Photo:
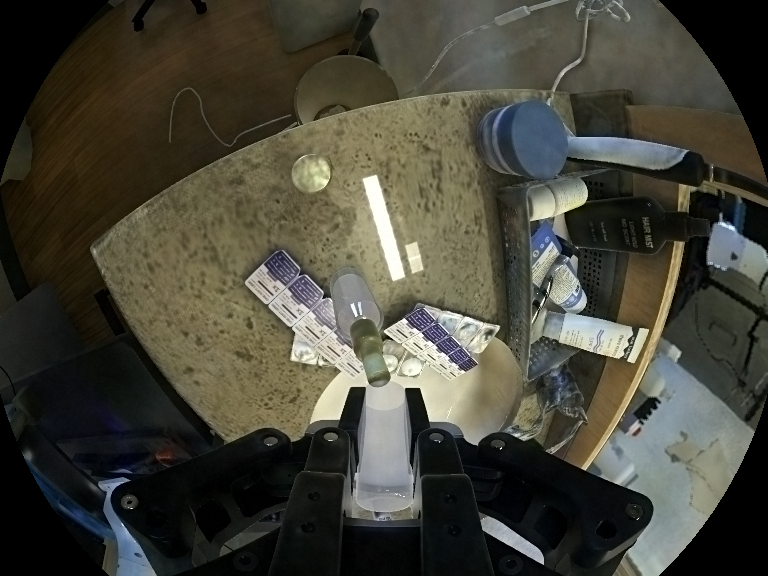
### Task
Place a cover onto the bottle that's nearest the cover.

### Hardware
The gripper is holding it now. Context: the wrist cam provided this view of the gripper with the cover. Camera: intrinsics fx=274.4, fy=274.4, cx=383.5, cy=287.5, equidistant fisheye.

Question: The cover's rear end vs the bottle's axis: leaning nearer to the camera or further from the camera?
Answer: Nearer
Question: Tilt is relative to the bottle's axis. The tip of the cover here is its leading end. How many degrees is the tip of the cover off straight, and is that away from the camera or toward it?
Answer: 3°, away from the camera
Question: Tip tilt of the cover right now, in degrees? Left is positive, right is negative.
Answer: -13°
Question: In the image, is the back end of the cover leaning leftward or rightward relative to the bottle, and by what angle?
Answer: Leftward, 13°
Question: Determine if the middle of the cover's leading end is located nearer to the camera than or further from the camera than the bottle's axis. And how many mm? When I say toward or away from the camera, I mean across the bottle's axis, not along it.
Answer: Nearer, 2.0 mm
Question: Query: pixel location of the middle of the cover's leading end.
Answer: (383, 396)
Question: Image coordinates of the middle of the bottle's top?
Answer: (379, 380)
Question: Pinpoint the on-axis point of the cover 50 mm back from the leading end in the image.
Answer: (384, 493)
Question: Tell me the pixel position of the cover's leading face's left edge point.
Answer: (362, 399)
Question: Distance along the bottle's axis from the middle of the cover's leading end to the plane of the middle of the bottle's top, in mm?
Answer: 13.3 mm
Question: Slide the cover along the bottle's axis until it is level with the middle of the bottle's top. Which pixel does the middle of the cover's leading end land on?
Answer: (377, 377)
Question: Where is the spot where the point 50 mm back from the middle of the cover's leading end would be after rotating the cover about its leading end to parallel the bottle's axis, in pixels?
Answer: (417, 489)
